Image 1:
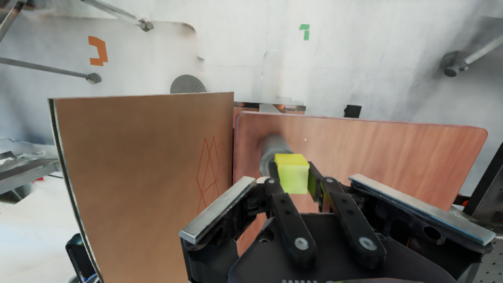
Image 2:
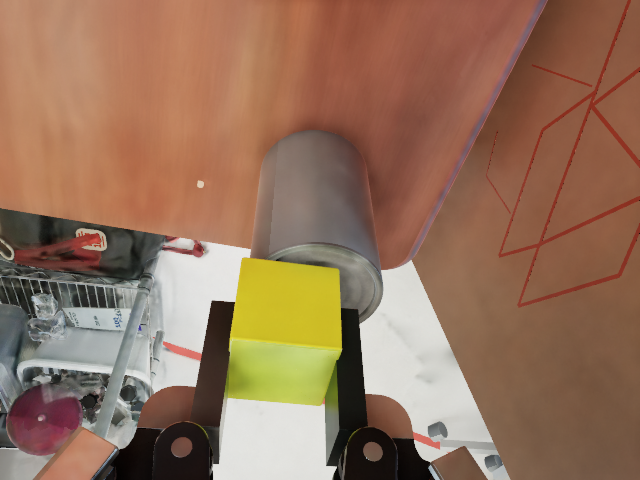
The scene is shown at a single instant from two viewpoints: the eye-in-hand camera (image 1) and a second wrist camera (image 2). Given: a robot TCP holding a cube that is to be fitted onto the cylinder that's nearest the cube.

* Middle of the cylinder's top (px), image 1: [278, 166]
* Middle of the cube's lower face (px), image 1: [287, 166]
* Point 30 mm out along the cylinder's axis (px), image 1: [282, 181]
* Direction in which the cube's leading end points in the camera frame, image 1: [0.04, -0.27, 0.96]
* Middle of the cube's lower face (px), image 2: [284, 294]
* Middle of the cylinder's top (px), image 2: [314, 292]
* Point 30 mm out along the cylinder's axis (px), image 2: [315, 375]
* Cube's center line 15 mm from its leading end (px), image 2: [282, 334]
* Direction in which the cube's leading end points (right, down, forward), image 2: [0.00, -0.70, 0.71]
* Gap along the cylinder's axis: 1.4 mm
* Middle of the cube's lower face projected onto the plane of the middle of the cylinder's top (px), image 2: [284, 290]
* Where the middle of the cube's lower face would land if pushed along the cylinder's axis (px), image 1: [287, 166]
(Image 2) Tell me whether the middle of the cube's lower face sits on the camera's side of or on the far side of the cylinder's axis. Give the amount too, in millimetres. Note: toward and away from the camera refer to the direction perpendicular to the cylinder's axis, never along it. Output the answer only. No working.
0.7 mm to the camera's side
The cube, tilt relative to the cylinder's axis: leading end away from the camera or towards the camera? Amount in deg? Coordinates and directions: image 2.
2 degrees towards
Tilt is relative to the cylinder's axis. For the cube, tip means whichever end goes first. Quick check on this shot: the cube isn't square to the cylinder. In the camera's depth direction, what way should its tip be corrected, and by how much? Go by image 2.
Away from the camera, 2°
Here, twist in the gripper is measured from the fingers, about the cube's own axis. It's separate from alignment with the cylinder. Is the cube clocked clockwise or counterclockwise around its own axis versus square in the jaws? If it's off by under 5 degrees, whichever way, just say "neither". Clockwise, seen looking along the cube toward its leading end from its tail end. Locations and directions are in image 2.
neither
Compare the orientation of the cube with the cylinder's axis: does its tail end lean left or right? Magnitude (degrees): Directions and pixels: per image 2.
1 degree left
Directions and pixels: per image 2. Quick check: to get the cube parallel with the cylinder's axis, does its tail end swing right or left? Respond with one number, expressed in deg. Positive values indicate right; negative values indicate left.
1
